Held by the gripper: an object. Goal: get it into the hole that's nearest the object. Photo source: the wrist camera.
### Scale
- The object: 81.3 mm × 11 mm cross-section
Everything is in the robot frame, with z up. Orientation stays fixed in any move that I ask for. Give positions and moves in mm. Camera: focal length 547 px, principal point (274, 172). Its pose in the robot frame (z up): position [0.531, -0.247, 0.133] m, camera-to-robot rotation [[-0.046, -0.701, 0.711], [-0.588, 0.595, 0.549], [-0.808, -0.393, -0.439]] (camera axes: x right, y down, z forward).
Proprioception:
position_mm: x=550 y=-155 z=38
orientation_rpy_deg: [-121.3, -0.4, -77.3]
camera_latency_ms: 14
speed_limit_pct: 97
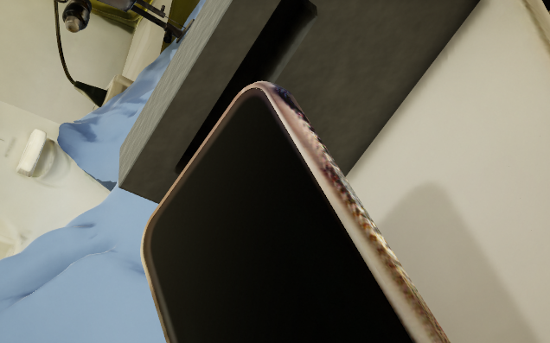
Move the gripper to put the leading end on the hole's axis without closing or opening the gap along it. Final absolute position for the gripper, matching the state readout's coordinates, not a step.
x=556 y=-174 z=27
